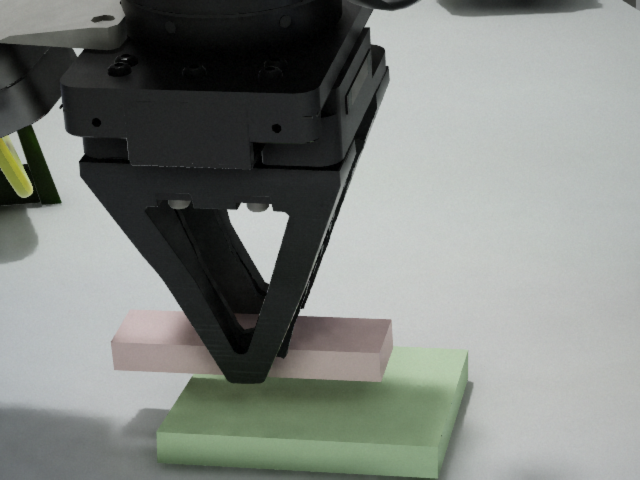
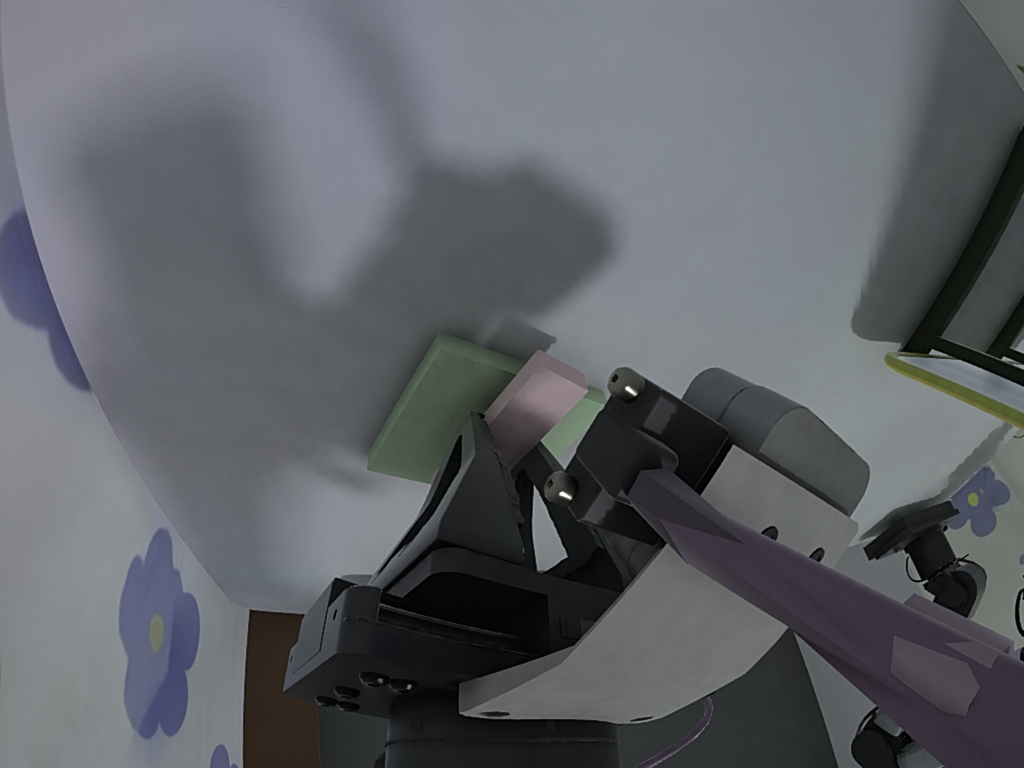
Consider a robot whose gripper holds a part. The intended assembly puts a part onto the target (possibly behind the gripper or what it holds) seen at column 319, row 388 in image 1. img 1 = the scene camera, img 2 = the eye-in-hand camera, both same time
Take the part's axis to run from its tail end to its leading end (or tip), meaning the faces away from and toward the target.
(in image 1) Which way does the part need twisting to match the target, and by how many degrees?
Counterclockwise, 2°

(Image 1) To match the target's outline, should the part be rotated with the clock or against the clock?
against

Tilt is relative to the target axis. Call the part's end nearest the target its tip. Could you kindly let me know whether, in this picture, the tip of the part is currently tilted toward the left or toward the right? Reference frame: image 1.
The tip is tilted toward the right.

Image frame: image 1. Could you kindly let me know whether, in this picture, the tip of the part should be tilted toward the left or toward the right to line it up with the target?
The tip should be tilted toward the left.

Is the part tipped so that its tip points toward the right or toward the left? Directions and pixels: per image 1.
Its tip points toward the right.

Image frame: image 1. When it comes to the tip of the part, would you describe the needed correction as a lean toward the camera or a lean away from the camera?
Toward

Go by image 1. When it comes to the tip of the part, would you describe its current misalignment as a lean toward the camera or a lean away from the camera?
Away

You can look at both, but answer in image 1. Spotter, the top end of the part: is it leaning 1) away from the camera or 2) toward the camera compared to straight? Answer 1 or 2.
2

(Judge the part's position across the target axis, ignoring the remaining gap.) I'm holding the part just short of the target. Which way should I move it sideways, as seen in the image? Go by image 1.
Right.
